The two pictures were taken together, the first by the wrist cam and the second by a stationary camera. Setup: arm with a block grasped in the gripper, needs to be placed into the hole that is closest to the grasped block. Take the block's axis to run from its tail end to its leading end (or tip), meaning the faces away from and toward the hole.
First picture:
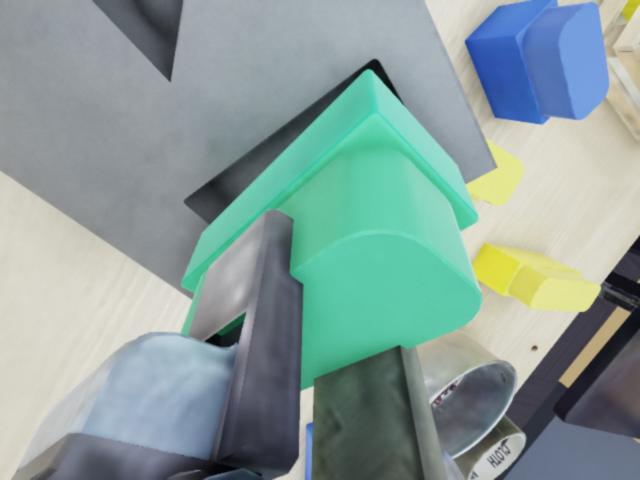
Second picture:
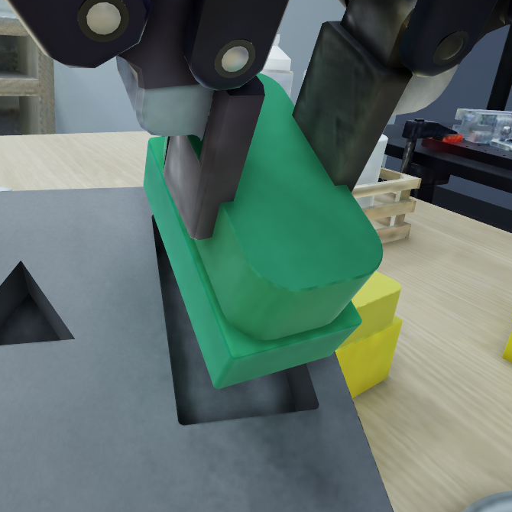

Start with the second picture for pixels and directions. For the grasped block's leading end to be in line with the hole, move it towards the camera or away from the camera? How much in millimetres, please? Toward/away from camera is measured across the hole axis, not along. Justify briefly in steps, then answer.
The second picture: leading end at [228, 261], hole at [224, 298]
The first picture: leading end at [315, 204], hole at [306, 186]
Let g be the gap along the axis, d the offset away from the second picture's camera, and s the offset to the right in the second picture
s ≈ -1.6 mm
In the second picture it looks 9.9 mm out along the axis: 0.56 g + 0.83 d + 0.01 s = 9.9
In the first picture it looks 4.6 mm out along the axis: 0.52 g - 0.25 d + 0.81 s = 4.6
Solving: g = 12.9 mm, d = 3.2 mm
=> 3.2 mm towards
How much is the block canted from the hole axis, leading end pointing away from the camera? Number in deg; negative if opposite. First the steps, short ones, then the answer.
If it were straight, the block would be seen about 39° from end-on
It's seen about 35° from end-on
Its tail end leans 39 - 35 = 4° towards the camera, so its leading end points away from the camera
=> 4
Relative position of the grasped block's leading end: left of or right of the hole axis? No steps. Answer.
Left
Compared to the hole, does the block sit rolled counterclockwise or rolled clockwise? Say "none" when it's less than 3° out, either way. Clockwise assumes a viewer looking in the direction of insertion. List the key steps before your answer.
Across its leading end, its midline runs from [173, 272] to [280, 250]
Matched to the hole, that would run from [171, 263] to [283, 259]
So it's rolled about 10° counterclockwise
=> Counterclockwise
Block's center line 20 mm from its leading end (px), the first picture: [310, 263]
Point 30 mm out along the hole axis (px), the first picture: [302, 257]
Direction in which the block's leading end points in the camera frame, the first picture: [0.05, -0.70, 0.71]
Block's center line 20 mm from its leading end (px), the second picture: [246, 215]
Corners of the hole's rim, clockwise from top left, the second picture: [151, 213], [256, 209], [320, 409], [178, 425]
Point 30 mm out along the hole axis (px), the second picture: [243, 229]
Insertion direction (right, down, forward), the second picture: [-0.10, 0.66, 0.74]
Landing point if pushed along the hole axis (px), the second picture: [221, 287]
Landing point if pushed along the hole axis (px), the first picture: [316, 179]
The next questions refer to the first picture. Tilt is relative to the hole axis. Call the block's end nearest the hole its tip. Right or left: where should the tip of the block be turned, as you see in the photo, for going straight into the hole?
left
